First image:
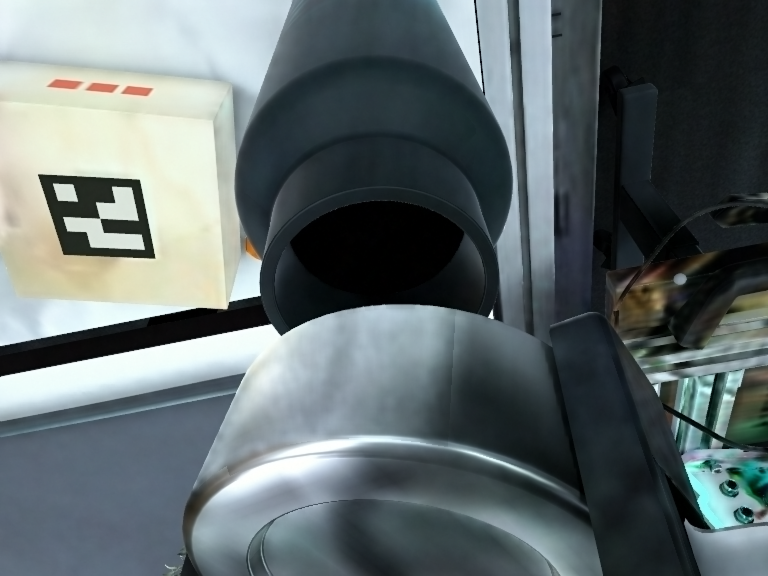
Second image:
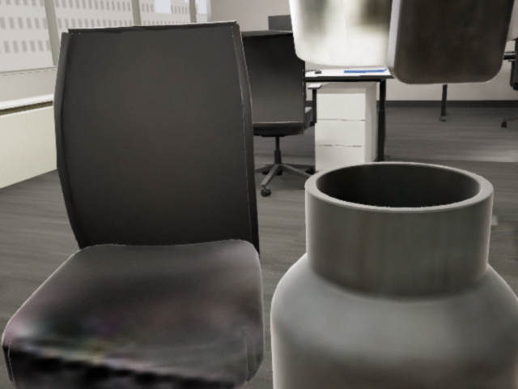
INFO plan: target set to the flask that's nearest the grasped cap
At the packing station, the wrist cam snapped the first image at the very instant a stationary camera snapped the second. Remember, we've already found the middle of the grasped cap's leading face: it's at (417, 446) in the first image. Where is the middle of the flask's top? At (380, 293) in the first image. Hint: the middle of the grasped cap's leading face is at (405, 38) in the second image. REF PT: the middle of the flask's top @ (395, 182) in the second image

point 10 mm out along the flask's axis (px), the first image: (382, 326)
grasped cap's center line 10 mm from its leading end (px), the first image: (411, 504)
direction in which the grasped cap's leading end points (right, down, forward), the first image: [0.14, -0.60, 0.79]
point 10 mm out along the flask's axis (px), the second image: (396, 145)
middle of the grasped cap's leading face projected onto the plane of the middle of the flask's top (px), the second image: (401, 178)
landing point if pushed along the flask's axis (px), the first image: (401, 293)
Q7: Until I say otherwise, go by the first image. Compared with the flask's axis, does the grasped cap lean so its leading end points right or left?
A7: right
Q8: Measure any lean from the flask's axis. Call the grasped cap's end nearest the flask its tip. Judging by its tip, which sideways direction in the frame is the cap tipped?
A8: Right
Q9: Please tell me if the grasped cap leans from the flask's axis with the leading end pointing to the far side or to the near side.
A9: far side
